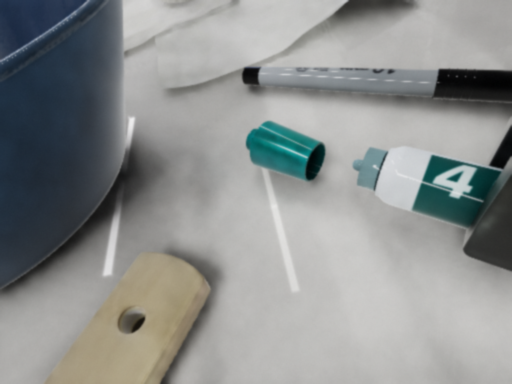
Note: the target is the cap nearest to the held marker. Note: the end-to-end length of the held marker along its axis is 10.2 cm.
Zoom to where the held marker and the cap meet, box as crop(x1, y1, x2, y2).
crop(202, 0, 512, 310)
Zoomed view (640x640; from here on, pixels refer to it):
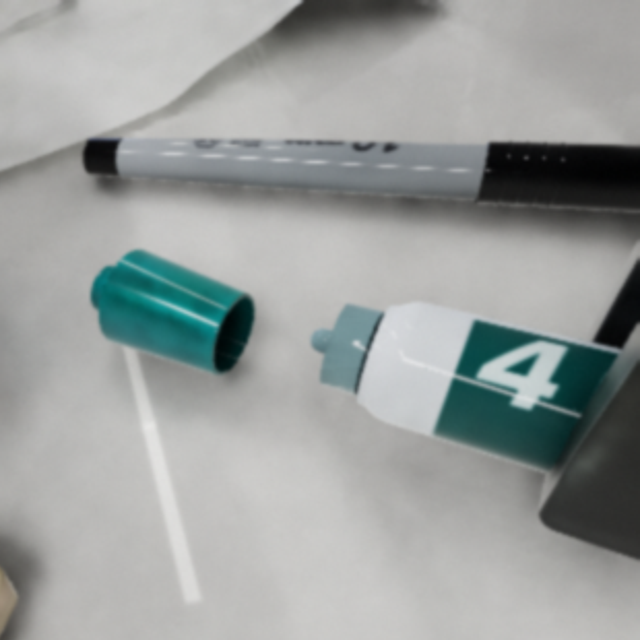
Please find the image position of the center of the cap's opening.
(234, 335)
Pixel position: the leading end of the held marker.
(310, 337)
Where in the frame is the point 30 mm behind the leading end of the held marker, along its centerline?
(535, 399)
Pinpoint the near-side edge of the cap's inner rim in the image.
(219, 330)
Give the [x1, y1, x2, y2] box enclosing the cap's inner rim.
[213, 297, 253, 371]
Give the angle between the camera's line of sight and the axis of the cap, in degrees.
68°
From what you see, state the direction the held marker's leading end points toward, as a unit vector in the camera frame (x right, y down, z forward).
[-0.85, -0.31, 0.43]
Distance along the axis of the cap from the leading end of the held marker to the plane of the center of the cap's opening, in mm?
14.0 mm
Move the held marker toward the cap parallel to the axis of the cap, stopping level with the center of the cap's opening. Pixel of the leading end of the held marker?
(229, 309)
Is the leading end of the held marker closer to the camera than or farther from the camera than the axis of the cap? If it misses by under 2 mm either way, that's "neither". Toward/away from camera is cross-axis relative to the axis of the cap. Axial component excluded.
Closer
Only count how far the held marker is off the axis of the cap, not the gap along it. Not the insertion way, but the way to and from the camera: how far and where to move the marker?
5.9 mm farther from the camera
